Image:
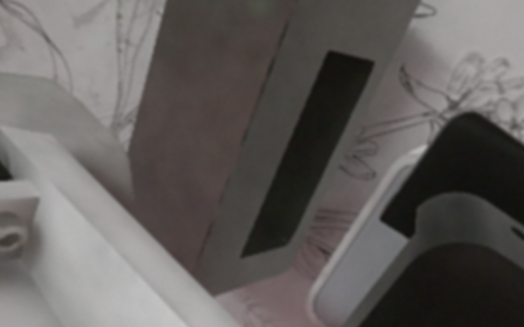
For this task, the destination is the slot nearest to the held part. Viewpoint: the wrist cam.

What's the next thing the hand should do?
Tilt the held part's tail end 13° nearer to the camera, pivoting on its leading end. Move the held part 3.8 mm toward the top of the picture and 18.5 mm nearer to the camera. Then guide it straight in.
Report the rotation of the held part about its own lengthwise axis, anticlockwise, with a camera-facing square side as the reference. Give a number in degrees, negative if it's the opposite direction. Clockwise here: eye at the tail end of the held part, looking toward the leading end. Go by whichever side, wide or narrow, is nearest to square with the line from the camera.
26
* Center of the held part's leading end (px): (359, 224)
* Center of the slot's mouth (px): (305, 164)
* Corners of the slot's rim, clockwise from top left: (328, 49), (377, 61), (289, 245), (238, 259)
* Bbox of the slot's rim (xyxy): [238, 49, 377, 259]
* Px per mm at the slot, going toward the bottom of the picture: 3.4
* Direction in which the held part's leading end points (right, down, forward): [-0.78, -0.61, 0.12]
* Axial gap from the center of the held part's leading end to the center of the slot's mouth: 18.0 mm
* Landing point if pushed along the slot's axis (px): (320, 192)
